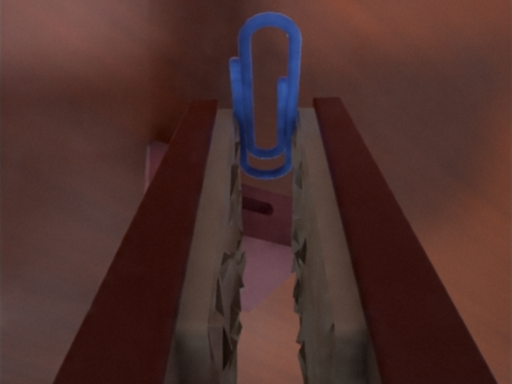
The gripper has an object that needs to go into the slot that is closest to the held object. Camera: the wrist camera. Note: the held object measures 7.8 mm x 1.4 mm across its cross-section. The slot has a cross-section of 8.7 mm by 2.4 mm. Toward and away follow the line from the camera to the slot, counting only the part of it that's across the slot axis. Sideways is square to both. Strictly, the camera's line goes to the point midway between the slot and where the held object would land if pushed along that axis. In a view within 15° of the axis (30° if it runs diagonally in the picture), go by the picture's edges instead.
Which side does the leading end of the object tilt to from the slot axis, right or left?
right
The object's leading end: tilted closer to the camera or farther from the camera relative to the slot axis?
farther
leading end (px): (266, 177)
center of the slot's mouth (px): (247, 203)
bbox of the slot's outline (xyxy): [221, 191, 273, 215]
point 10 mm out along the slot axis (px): (277, 166)
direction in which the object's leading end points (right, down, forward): [0.03, 0.56, 0.83]
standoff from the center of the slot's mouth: 7.0 mm
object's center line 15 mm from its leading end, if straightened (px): (319, 109)
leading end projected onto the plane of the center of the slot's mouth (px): (246, 202)
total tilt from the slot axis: 26°
